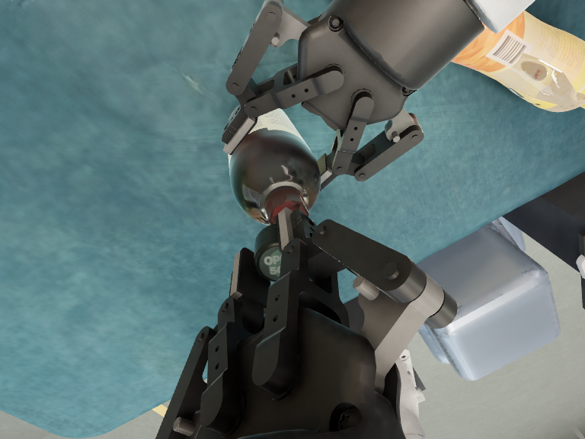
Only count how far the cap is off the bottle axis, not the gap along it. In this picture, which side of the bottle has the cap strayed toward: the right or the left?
It has strayed toward the left.
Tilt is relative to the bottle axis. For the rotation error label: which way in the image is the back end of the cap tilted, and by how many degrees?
Left, 6°
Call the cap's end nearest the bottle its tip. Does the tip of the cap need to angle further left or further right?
Further left
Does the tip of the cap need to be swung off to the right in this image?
No.
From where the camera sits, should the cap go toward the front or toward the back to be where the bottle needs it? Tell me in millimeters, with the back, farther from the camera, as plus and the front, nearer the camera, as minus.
-11.0 mm
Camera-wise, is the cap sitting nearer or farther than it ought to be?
farther
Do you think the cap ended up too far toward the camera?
No
